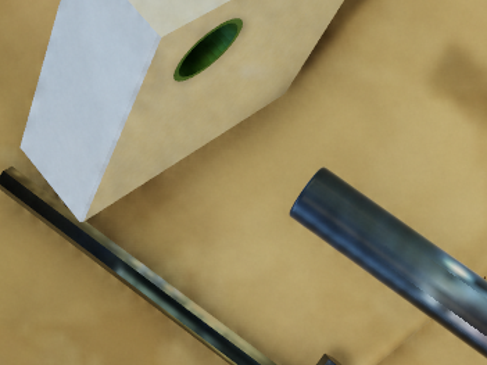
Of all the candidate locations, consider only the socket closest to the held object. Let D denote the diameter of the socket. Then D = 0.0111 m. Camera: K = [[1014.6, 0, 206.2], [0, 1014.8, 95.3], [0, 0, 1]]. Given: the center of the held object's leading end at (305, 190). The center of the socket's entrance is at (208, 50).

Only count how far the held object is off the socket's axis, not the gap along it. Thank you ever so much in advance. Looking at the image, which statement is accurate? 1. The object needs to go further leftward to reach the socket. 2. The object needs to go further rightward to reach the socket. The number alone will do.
2
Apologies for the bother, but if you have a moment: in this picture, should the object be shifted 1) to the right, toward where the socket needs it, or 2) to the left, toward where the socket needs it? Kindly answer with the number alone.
1
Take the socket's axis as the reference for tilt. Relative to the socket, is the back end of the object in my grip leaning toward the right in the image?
Yes
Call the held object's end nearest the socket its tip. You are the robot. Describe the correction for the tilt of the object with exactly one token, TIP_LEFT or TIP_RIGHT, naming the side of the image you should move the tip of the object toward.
TIP_RIGHT
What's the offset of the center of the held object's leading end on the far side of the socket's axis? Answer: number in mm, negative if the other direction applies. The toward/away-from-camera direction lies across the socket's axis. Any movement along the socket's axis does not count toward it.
-0.8
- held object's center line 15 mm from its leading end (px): (396, 255)
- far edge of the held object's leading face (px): (307, 192)
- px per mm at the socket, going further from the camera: 2.1
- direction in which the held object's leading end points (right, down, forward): [-0.80, -0.56, 0.22]
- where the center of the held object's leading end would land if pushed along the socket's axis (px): (192, 62)
